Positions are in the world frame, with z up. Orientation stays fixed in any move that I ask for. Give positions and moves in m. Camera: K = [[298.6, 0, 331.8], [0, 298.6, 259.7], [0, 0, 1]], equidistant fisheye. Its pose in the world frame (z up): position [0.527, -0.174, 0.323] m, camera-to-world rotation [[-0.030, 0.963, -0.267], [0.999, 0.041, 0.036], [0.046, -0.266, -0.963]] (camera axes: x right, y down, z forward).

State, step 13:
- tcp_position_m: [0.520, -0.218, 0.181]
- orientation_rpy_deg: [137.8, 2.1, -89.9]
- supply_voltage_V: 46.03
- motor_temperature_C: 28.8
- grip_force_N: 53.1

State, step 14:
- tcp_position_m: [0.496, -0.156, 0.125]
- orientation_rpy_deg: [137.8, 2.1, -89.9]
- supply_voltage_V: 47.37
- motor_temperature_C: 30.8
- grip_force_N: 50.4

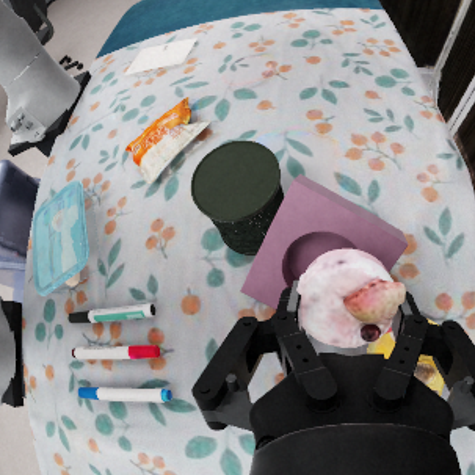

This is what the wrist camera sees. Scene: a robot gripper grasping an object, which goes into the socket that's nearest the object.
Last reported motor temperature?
30.8 C
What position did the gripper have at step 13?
[0.520, -0.218, 0.181]
